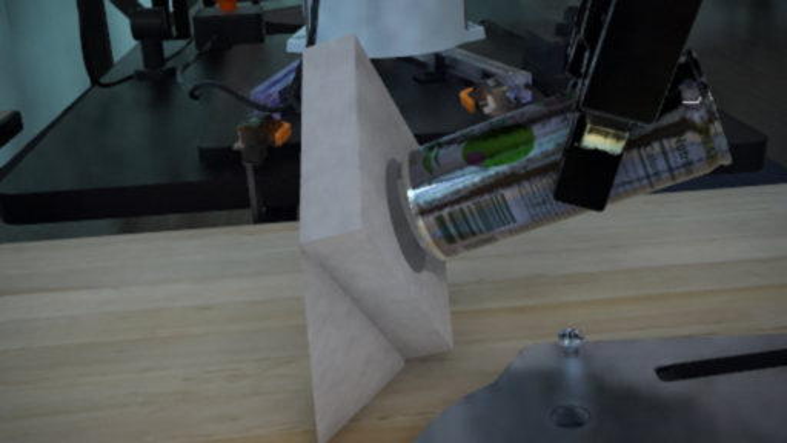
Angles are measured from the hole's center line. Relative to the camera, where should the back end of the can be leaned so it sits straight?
Away from the camera

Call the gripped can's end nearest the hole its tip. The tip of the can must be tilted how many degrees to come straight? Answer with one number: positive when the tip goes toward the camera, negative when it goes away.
+2°

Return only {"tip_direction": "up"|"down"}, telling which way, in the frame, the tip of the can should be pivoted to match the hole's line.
{"tip_direction": "up"}

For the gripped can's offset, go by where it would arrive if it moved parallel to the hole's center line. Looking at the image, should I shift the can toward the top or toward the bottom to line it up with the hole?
Shift it toward the bottom of the image.

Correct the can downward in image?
Yes
